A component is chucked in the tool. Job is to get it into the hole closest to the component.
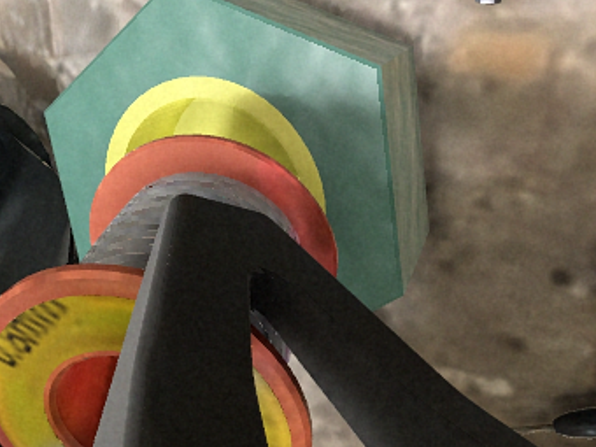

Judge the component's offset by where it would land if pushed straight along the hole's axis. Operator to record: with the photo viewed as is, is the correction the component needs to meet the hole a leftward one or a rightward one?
Leftward

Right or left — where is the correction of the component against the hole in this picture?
Left

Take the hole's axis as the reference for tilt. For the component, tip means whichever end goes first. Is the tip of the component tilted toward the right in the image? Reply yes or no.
no

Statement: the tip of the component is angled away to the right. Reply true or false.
false

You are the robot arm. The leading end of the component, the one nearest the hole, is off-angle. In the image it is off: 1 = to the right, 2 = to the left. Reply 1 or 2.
2

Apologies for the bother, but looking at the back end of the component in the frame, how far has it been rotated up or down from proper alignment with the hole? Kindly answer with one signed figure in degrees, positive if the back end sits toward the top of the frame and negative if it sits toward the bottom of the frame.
-10.0°

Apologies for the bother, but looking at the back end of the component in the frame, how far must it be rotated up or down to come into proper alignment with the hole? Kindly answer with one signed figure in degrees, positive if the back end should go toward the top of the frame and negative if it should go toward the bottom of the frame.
+10.0°
